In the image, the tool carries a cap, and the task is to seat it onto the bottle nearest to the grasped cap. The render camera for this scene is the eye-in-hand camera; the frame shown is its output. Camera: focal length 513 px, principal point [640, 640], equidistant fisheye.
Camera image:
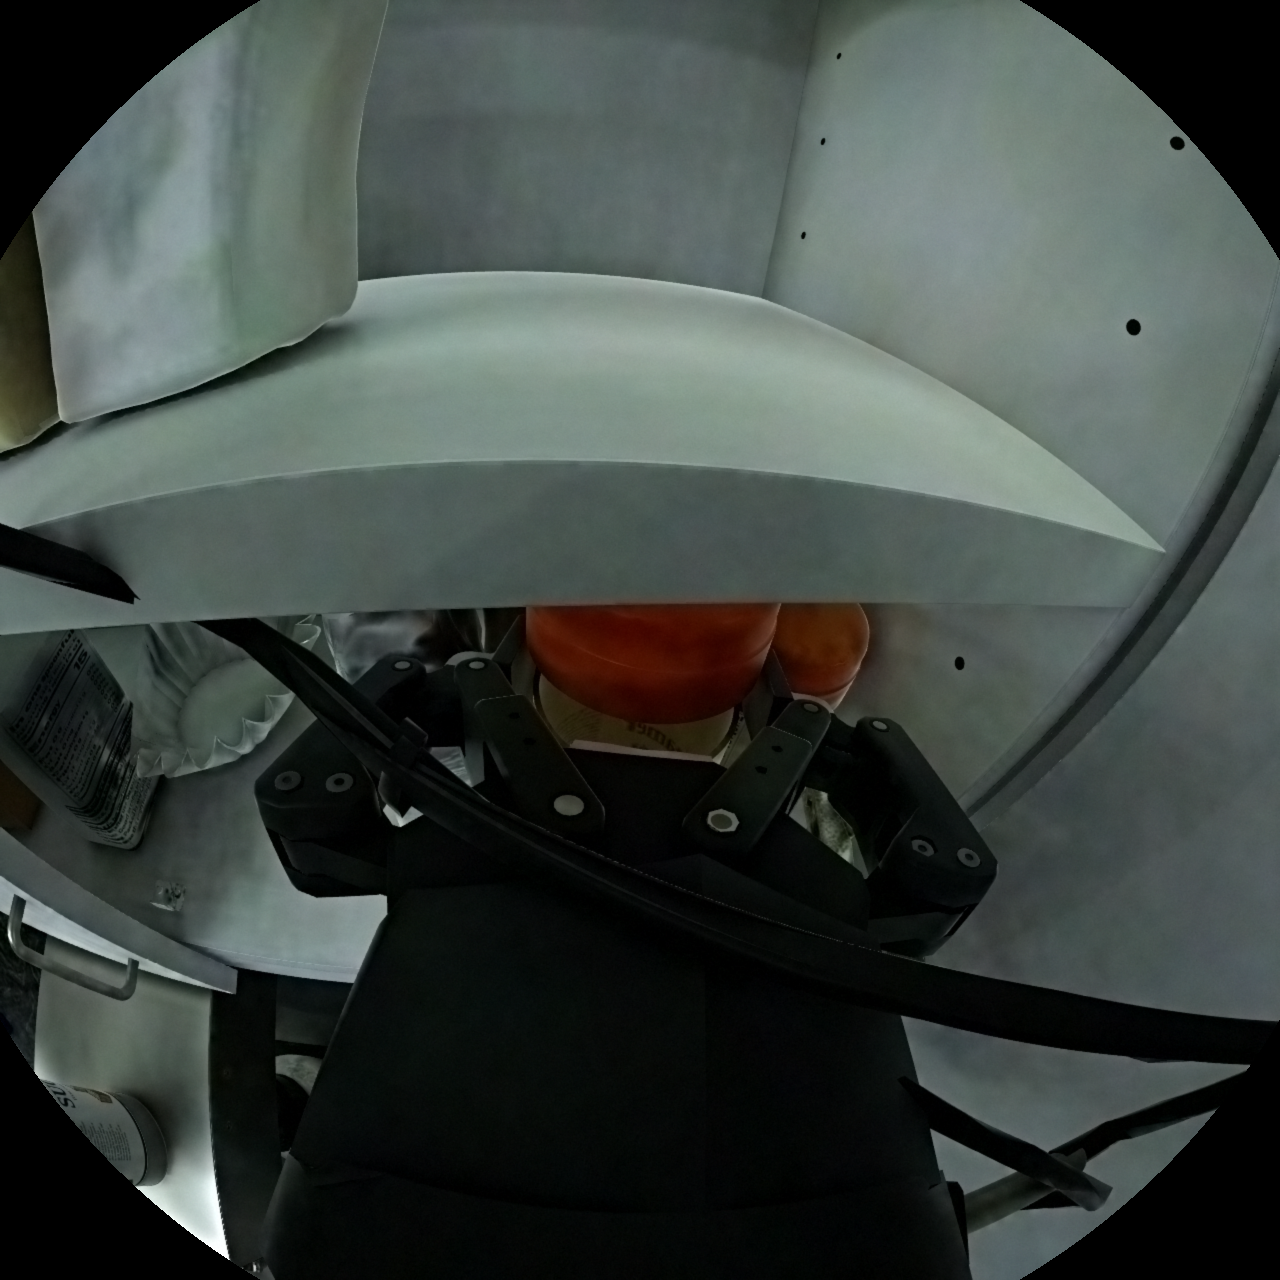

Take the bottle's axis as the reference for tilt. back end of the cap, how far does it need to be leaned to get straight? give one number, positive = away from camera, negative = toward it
-7°
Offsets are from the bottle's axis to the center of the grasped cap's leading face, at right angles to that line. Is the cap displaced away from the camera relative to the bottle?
Yes
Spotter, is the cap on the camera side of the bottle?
No
